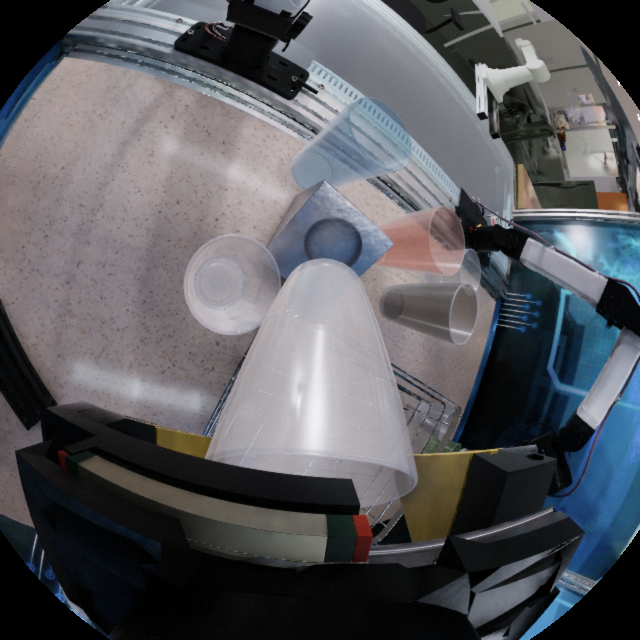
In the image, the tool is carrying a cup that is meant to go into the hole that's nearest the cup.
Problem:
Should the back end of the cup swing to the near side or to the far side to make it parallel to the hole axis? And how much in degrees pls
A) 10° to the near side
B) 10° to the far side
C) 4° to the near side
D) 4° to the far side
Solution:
C

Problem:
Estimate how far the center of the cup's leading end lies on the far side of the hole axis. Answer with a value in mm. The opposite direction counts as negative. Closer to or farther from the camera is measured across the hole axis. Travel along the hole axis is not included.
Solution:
5.1

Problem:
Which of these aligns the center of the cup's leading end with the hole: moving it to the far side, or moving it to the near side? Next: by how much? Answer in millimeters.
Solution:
5.1 mm to the near side

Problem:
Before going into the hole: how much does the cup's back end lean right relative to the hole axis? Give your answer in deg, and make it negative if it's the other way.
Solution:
-1

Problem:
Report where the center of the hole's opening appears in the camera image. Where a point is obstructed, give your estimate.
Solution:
(332, 246)

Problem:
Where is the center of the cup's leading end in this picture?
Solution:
(323, 293)

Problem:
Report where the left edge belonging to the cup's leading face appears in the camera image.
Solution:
(285, 292)

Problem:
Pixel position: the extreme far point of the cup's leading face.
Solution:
(323, 323)

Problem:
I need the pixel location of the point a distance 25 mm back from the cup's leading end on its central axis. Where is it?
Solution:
(322, 313)

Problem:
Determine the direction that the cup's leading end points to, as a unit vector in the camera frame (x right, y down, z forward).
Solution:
[0.05, -0.62, 0.78]

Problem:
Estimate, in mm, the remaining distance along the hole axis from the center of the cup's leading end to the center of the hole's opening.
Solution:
Can't tell exactly from this far: about 86 to 115 mm. A closer look would settle it.

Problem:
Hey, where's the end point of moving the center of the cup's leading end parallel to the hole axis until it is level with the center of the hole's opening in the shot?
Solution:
(325, 250)

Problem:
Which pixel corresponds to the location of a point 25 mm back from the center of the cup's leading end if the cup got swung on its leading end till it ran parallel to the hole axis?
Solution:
(322, 311)
